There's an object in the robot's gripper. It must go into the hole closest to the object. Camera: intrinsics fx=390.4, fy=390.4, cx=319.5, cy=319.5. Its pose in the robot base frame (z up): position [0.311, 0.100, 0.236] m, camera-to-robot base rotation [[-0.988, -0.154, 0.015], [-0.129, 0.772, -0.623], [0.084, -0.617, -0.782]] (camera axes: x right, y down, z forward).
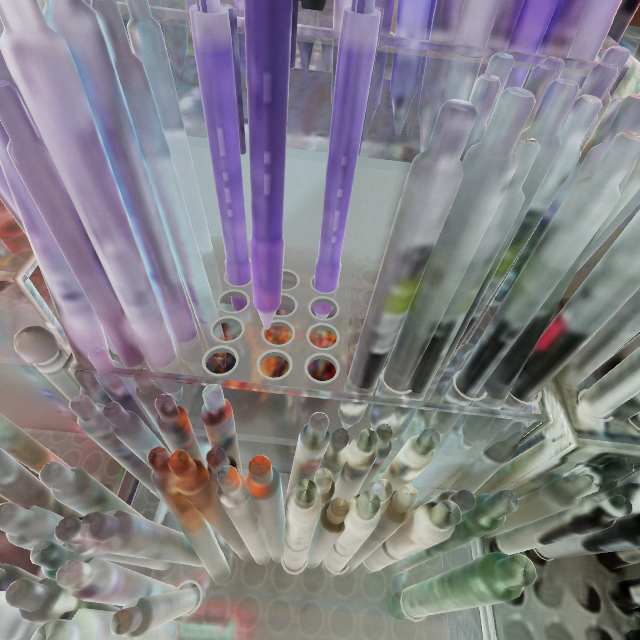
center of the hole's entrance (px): (278, 332)
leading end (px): (267, 329)
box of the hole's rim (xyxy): [264, 321, 292, 344]
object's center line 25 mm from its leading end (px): (267, 283)
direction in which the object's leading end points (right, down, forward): [-0.10, 0.68, 0.73]
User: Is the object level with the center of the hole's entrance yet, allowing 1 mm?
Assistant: yes
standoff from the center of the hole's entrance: 1 mm
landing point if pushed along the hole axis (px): (267, 330)
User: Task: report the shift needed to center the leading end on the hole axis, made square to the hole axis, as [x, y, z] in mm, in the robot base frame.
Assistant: [-4.7, 0.2, 0.0]
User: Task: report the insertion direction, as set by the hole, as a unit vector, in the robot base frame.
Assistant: [0.00, 0.00, -1.00]
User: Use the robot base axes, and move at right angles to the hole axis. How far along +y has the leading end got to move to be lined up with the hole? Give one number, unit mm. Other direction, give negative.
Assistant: 0
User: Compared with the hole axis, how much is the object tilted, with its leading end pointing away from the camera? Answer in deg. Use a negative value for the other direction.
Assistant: -4
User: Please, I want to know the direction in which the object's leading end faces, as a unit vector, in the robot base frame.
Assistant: [0.01, 0.08, -1.00]
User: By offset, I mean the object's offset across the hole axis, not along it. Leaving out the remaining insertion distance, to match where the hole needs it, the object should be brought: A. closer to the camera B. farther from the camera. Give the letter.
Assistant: A
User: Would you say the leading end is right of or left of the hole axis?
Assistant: left
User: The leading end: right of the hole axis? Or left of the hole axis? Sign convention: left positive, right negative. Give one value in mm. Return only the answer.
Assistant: 5
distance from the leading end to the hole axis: 5 mm
